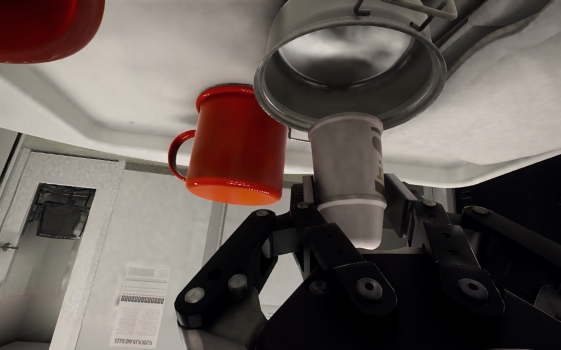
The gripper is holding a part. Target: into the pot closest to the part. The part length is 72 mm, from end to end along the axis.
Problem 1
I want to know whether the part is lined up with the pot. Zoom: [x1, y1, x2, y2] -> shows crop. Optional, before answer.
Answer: [160, 0, 490, 330]
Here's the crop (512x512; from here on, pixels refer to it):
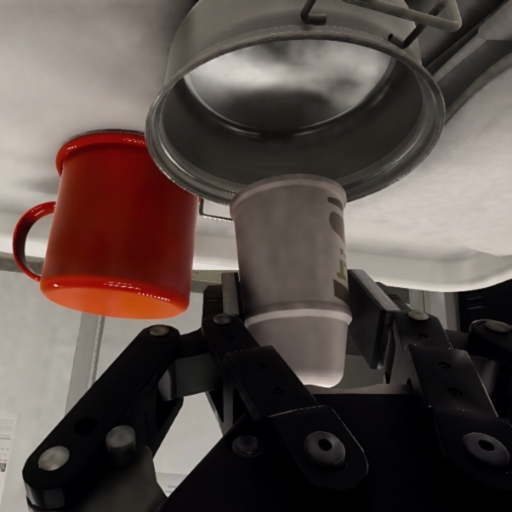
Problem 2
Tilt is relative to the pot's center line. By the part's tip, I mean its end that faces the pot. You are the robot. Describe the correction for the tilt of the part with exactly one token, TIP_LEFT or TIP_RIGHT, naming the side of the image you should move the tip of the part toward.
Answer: TIP_RIGHT
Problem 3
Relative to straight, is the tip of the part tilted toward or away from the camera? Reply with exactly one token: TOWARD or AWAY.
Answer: AWAY
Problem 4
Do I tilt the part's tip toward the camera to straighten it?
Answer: Yes.
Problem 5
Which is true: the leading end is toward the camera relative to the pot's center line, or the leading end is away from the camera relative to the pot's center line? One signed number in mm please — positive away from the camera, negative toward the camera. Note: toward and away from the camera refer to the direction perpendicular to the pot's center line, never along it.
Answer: +25
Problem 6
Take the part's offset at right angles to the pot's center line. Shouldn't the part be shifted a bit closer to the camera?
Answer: Yes
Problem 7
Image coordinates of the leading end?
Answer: [286, 204]
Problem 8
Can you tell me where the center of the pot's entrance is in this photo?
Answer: [283, 150]
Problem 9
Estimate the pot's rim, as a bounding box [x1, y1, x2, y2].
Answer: [149, 41, 438, 210]
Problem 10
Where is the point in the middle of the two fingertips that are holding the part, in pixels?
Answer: [288, 291]
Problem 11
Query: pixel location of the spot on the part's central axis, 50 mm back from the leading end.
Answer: [295, 325]
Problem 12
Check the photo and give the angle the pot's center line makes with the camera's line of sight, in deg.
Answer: 56.4°
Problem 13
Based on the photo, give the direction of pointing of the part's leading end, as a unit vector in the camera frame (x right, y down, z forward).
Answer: [0.01, -0.94, 0.34]
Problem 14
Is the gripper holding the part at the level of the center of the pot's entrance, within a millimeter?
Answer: no
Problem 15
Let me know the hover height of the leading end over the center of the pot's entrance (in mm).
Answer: 8 mm
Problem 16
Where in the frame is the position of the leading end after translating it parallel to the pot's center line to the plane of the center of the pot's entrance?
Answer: [286, 186]
